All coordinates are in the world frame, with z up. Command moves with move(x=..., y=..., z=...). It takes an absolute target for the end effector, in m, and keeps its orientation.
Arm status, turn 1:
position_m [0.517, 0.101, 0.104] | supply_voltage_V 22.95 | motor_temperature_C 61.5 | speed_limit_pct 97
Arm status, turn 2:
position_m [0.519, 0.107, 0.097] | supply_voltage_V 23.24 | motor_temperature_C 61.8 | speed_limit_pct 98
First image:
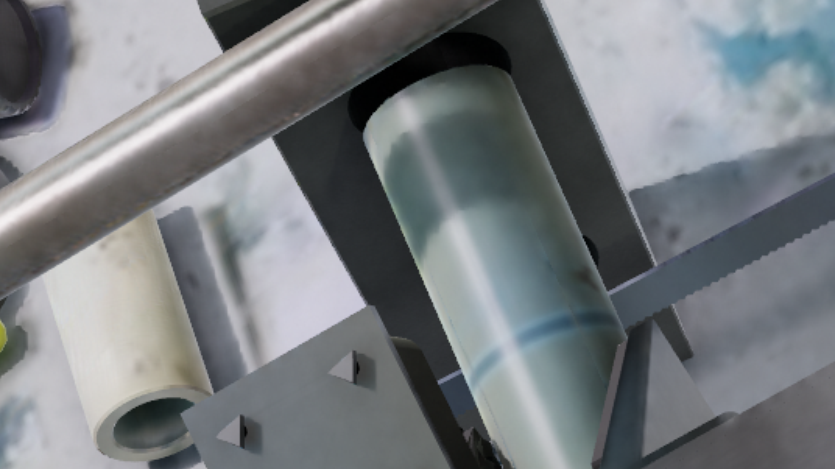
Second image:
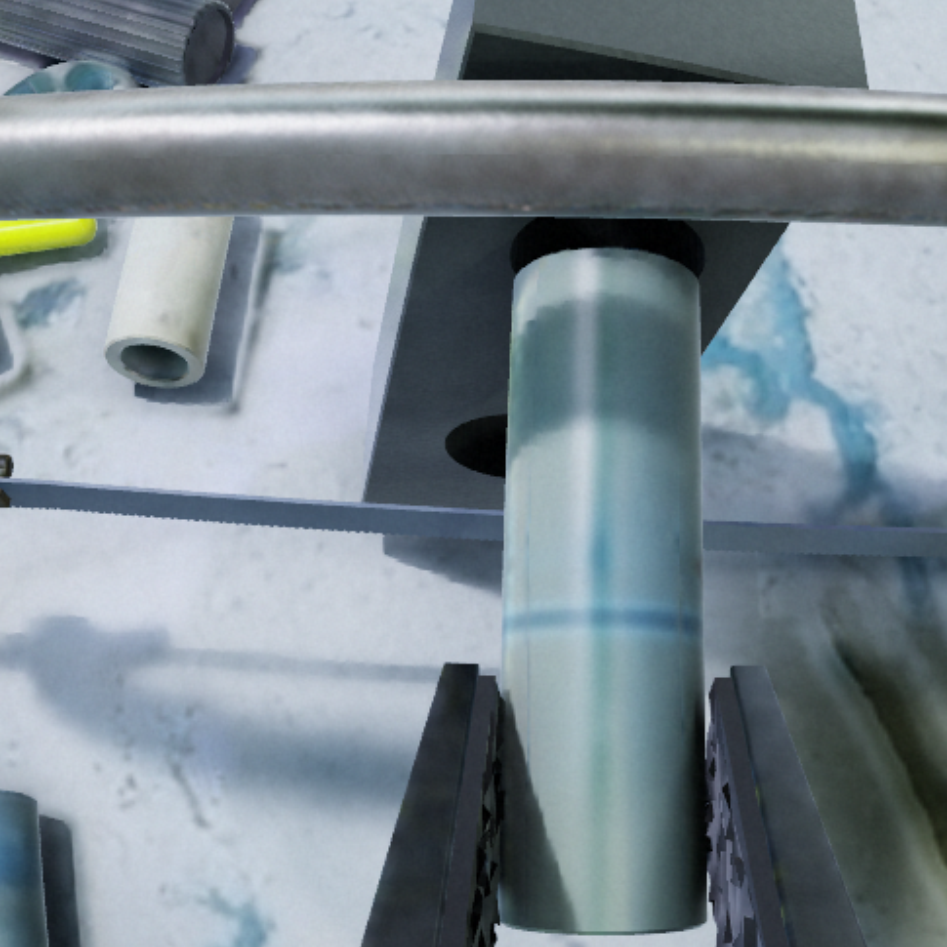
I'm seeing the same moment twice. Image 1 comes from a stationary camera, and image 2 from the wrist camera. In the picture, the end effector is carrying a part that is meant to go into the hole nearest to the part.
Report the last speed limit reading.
98%
